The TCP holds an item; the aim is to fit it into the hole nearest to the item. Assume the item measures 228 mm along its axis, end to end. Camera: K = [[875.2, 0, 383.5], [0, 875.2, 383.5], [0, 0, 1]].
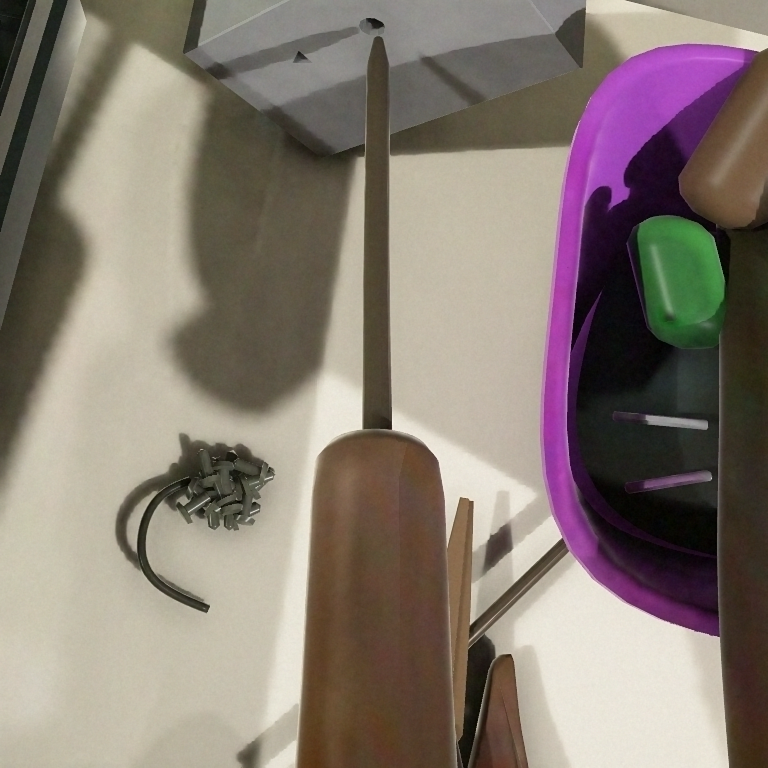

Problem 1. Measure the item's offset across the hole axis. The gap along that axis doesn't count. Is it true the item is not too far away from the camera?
Yes
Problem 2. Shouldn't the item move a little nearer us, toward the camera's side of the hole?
No
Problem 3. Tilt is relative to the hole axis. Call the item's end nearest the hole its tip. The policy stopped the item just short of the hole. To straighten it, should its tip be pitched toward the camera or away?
Its tip should be pitched toward the camera.
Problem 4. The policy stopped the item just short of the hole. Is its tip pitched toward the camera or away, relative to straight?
Its tip is pitched away from the camera.
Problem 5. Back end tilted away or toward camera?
toward
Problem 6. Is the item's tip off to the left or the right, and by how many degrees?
The left, 5°
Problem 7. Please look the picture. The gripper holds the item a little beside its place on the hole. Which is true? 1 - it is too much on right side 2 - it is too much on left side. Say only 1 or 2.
1
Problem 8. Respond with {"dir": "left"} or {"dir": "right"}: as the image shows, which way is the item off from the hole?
{"dir": "right"}
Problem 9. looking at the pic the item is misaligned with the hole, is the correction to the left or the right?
to the left
